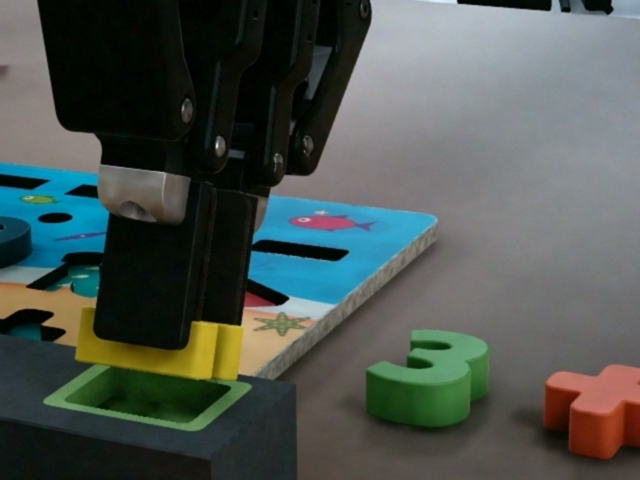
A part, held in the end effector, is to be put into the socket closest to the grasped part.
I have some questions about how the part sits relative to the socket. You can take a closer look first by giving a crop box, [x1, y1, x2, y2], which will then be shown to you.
[0, 90, 390, 480]
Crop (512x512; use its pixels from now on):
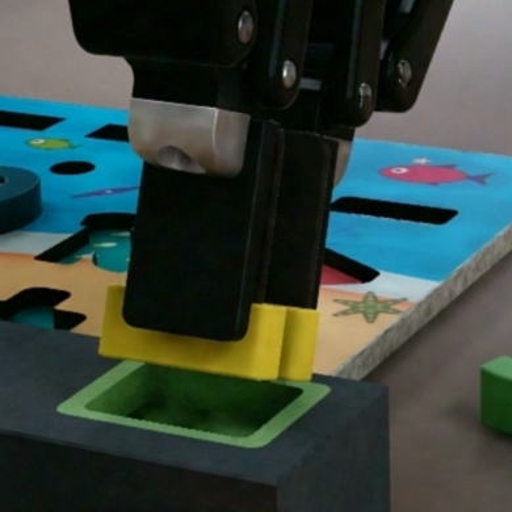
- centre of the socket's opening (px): (194, 398)
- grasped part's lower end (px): (205, 368)
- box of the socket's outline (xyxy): [79, 361, 308, 439]
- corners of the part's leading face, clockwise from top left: (93, 355), (157, 358), (315, 382), (257, 380)
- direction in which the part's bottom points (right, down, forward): [-0.13, 0.99, -0.04]
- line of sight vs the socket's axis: 67°
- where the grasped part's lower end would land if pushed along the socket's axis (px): (206, 400)
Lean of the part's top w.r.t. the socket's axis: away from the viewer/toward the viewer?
away
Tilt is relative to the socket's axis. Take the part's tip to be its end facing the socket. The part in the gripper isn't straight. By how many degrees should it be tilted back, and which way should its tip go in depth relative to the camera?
20°, tip away from the camera
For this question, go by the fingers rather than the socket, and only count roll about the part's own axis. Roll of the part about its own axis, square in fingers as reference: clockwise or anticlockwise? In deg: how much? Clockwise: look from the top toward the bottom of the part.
clockwise, 2°
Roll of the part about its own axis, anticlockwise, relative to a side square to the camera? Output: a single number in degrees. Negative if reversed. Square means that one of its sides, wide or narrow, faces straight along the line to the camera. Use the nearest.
-28
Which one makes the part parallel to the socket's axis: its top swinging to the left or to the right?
left
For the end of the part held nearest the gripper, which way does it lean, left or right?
right
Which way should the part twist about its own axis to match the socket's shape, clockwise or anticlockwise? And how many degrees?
anticlockwise, 1°
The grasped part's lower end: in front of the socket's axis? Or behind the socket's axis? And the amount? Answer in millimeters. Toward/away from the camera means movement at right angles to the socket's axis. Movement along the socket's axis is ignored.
in front, 0.9 mm
